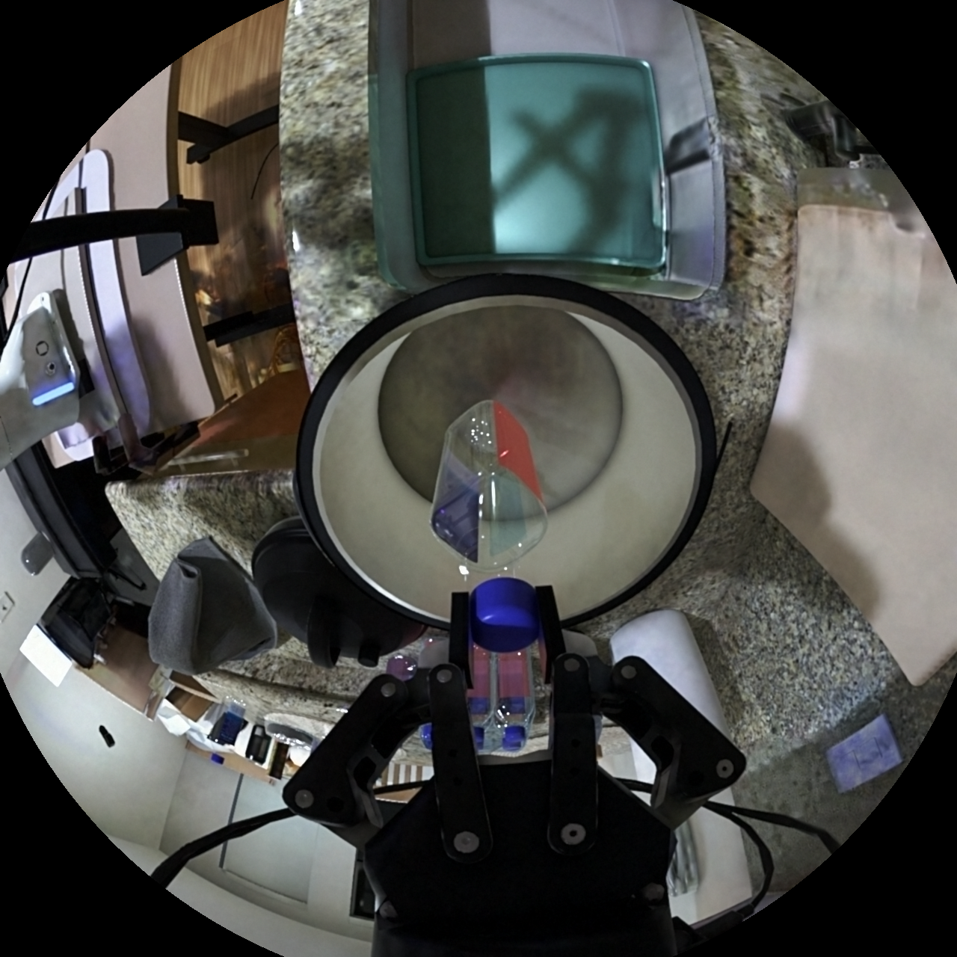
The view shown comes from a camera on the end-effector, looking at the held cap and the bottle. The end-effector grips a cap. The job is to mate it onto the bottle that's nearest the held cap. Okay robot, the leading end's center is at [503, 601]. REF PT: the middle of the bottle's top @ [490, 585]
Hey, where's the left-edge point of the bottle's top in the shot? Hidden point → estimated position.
[464, 586]
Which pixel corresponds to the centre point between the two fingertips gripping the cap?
[503, 603]
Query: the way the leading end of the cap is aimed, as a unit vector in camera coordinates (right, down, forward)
[0.02, -0.46, 0.89]
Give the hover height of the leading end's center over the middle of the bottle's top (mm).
16.7 mm
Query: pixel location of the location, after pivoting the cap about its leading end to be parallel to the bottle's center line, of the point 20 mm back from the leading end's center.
[505, 639]
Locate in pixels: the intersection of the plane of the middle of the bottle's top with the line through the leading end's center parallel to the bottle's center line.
[502, 574]
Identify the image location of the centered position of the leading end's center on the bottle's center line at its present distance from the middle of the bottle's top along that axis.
[490, 612]
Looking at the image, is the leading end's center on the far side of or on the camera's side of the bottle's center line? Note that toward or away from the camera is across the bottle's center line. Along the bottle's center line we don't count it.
camera's side
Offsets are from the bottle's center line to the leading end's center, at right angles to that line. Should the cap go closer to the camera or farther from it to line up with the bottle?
Farther
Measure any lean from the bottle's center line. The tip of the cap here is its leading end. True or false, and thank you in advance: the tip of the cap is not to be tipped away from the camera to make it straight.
True
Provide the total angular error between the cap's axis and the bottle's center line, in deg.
5.6 deg
